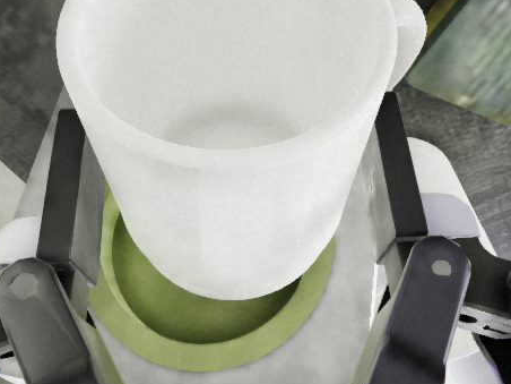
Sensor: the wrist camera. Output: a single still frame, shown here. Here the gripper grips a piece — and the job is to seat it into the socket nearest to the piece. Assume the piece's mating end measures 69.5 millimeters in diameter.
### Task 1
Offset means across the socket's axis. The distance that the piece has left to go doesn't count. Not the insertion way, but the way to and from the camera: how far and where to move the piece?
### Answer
6.1 mm closer to the camera

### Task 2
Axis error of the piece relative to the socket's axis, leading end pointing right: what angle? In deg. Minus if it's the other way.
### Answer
-3

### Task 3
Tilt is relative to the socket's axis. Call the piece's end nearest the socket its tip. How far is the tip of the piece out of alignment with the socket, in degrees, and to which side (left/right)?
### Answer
3 degrees, left

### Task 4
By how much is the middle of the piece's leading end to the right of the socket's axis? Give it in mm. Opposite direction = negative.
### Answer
10.9

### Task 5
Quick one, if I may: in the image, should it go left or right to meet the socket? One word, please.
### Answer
left

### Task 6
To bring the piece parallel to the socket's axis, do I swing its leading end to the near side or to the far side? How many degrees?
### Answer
far side, 8°

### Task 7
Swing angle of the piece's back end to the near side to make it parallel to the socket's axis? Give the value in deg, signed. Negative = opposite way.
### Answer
8

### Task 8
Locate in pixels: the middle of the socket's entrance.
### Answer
(205, 227)

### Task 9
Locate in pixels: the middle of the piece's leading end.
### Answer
(233, 199)

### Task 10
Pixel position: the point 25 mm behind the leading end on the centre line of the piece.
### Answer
(231, 162)

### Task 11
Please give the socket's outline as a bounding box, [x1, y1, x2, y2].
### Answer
[98, 130, 311, 344]

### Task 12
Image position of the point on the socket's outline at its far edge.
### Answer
(188, 132)

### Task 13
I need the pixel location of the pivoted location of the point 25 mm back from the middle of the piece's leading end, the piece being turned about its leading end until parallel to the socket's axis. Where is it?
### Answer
(230, 174)

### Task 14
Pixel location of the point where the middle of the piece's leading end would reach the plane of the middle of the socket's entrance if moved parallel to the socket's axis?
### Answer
(233, 203)
